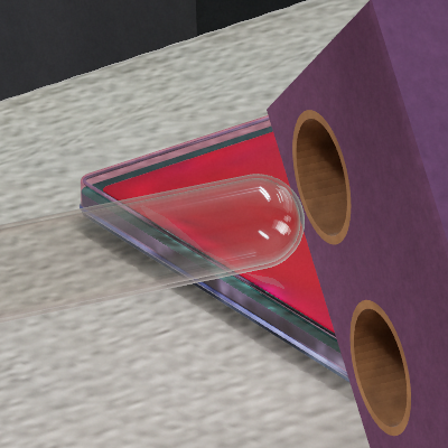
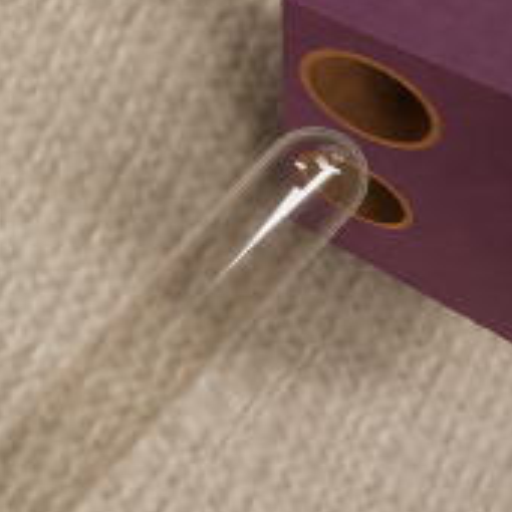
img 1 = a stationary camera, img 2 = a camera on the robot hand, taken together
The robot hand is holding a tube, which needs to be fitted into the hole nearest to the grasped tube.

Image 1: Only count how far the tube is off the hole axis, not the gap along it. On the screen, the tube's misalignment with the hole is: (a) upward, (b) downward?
(b) downward
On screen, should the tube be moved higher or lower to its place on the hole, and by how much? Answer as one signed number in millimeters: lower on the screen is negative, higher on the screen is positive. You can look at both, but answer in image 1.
+6 mm
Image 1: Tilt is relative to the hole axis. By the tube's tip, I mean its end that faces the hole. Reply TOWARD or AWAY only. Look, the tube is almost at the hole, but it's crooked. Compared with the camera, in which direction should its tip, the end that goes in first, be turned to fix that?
AWAY
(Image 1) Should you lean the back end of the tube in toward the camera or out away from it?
toward
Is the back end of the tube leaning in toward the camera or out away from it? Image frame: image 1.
away
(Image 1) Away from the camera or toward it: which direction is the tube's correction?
Away from the camera.
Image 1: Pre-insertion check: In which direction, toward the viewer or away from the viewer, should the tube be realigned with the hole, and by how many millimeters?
Away from the viewer, 1 mm
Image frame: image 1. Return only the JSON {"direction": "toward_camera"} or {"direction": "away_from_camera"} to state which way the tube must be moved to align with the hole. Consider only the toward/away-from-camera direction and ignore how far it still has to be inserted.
{"direction": "away_from_camera"}
